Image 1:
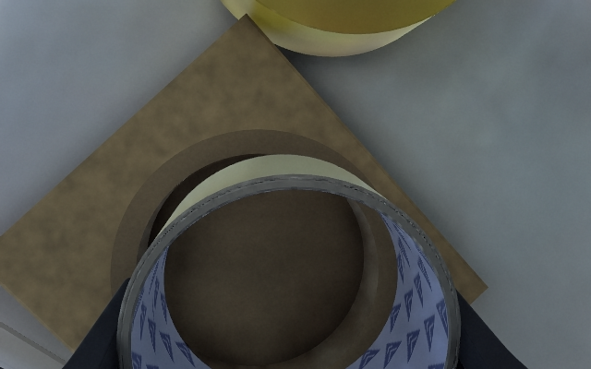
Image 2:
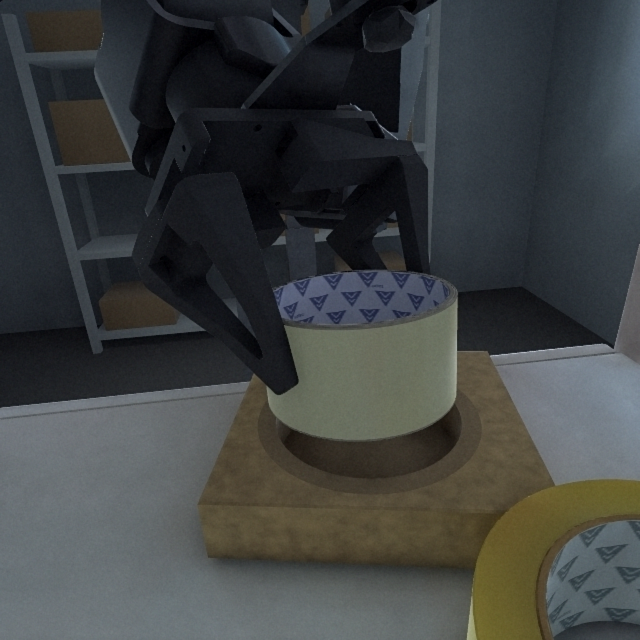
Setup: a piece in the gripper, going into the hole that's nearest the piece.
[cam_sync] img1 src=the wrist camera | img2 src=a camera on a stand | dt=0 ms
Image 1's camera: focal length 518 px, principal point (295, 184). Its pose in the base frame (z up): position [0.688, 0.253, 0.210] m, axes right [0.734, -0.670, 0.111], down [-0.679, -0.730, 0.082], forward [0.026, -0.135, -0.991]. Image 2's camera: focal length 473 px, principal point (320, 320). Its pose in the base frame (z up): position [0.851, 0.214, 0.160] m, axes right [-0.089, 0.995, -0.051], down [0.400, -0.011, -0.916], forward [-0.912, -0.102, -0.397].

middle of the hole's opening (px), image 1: (260, 274)
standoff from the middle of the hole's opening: 18 mm
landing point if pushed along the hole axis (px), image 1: (278, 267)
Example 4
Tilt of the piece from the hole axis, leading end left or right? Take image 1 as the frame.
right
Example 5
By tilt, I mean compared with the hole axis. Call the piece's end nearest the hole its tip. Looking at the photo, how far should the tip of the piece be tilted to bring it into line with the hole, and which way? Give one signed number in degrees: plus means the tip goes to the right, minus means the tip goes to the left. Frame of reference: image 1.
-2°
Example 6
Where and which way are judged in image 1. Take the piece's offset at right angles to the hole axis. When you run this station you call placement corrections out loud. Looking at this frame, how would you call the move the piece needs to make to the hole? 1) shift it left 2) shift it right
1
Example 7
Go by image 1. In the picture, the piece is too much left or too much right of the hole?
Too much right
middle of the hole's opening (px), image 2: (366, 414)
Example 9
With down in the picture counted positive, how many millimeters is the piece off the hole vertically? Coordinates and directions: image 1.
-2 mm
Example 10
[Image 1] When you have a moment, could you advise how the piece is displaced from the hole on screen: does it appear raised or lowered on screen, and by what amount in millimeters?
Raised, 2 mm
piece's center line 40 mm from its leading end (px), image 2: (355, 304)
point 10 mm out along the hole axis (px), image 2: (366, 396)
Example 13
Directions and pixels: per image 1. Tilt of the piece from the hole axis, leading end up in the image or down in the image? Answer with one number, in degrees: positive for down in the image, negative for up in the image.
-5
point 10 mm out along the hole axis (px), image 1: (261, 282)
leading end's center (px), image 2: (360, 389)
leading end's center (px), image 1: (282, 280)
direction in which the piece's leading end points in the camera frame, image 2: [0.08, 0.94, 0.32]
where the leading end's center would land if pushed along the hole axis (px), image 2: (361, 422)
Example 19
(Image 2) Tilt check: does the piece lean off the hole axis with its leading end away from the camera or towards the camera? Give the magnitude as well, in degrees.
towards, 4°
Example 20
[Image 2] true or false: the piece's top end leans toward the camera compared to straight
false
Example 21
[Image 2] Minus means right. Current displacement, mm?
3 mm
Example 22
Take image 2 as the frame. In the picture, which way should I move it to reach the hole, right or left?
right
